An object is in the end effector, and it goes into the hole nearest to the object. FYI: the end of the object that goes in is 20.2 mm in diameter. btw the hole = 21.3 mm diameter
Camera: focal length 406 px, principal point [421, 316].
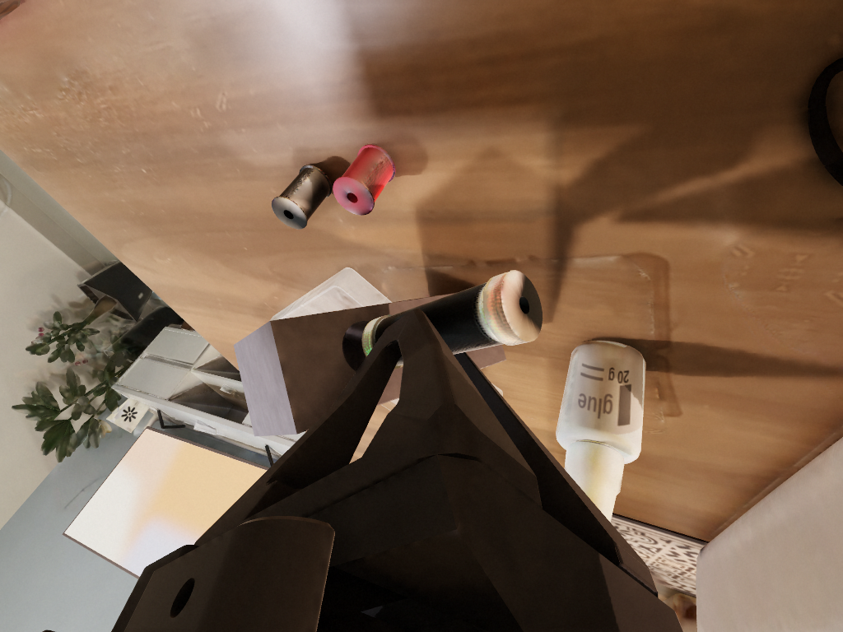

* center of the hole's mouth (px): [367, 347]
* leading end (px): [382, 344]
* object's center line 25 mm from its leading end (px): [429, 331]
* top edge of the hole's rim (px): [358, 321]
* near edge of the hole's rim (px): [343, 355]
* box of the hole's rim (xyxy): [342, 320, 390, 375]
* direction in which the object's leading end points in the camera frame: [-0.70, 0.22, 0.68]
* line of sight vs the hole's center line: 33°
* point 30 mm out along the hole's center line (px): [415, 331]
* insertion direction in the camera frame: [-0.62, 0.24, 0.74]
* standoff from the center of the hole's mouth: 5.6 mm
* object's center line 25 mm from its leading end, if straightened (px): [423, 330]
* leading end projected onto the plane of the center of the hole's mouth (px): [374, 347]
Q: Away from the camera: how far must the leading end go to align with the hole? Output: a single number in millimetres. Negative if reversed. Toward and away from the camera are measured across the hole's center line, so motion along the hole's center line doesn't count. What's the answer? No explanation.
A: -3.3
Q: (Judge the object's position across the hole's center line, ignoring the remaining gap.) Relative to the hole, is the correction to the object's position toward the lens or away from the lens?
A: Toward the lens
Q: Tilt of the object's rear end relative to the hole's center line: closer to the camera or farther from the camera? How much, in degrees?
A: 5° farther
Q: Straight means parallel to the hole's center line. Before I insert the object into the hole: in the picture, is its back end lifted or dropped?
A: Dropped
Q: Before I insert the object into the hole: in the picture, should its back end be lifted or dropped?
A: Lifted
